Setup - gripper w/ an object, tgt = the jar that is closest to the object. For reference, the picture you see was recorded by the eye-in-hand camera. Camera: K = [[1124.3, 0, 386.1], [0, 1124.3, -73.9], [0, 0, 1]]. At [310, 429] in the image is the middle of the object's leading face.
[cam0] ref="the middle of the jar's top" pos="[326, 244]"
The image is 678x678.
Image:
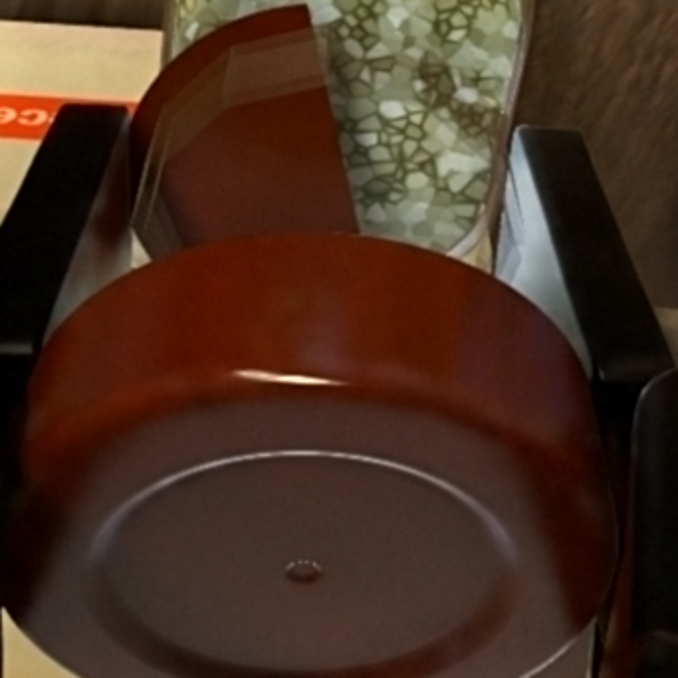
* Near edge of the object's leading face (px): [322, 226]
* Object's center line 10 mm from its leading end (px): [304, 555]
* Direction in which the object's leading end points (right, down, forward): [-0.02, -0.51, 0.86]
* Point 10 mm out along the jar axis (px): [322, 319]
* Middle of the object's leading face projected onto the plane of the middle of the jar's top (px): [321, 242]
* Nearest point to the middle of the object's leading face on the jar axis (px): [315, 432]
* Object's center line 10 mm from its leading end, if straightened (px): [303, 544]

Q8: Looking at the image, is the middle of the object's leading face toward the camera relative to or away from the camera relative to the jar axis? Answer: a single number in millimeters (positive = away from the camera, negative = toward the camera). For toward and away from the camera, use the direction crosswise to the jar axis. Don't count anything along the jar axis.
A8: -0.3

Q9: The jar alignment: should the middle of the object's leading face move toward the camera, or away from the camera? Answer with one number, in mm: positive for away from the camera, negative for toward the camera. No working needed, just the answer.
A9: 0.3

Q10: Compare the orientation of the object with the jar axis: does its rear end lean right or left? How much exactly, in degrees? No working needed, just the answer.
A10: 1° right

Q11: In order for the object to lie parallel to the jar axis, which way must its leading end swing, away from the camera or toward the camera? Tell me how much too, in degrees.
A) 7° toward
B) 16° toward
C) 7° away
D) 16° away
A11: C

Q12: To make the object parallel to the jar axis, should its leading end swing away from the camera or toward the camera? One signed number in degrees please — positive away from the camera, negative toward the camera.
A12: 7
